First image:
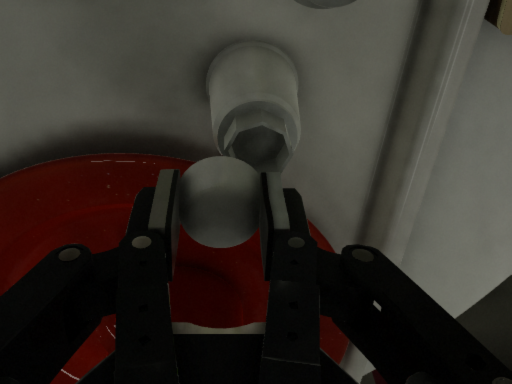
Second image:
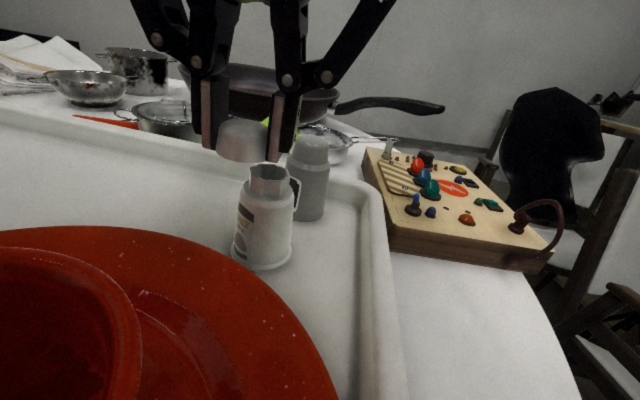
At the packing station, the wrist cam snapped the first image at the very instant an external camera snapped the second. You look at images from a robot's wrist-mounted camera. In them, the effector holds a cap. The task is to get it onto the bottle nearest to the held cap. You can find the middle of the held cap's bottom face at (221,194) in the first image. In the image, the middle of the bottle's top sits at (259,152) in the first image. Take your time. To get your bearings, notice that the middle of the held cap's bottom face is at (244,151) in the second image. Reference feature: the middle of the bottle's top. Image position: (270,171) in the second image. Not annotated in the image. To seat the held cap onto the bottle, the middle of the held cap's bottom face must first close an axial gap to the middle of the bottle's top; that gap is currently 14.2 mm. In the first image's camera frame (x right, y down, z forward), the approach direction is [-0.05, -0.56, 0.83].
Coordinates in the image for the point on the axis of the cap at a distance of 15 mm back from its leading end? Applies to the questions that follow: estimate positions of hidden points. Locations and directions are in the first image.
(220,218)
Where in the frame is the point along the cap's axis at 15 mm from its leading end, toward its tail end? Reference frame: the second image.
(246,126)
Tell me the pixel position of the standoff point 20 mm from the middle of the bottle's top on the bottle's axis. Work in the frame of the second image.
(273,142)
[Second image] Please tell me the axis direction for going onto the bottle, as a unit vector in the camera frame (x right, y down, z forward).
[-0.18, 0.85, 0.50]
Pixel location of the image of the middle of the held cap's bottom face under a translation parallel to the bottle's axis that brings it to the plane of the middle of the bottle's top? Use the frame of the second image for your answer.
(243,173)
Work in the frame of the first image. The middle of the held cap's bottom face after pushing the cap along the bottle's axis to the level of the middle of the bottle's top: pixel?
(221,173)
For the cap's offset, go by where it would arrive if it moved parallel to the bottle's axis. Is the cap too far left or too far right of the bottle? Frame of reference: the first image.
left
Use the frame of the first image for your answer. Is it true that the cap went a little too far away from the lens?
Yes
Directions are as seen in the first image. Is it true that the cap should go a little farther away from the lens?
No
